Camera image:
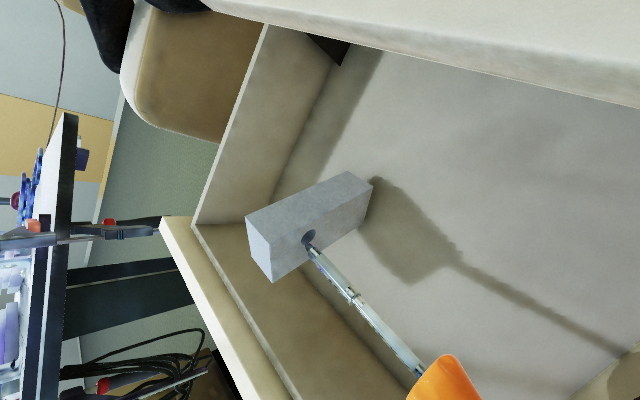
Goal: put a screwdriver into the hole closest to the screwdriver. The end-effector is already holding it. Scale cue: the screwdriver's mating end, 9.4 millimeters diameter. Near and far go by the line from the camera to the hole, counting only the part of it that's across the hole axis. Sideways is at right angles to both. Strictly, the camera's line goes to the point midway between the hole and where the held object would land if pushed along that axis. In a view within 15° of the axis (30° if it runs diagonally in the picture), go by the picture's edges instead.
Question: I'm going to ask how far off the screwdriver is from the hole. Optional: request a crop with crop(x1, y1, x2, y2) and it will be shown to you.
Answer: crop(260, 190, 360, 290)
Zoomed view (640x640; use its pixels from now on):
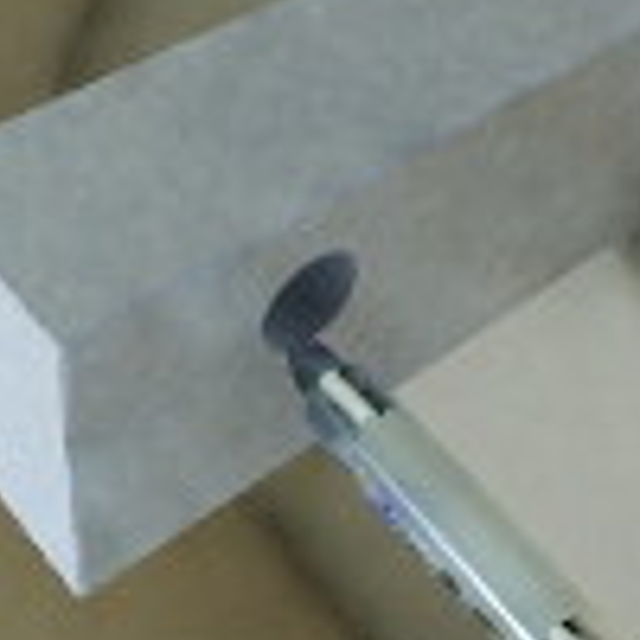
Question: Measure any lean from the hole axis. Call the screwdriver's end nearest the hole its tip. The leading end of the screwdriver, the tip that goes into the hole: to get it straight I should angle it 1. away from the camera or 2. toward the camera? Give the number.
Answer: 2
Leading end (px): (288, 340)
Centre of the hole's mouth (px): (310, 302)
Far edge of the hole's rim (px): (330, 322)
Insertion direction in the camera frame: [-0.66, -0.52, 0.55]
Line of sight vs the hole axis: 60.8 deg
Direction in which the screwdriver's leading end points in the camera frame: [-0.55, -0.43, 0.72]
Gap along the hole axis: 0.003 m
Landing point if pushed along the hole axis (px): (274, 326)
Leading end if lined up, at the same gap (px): (324, 315)
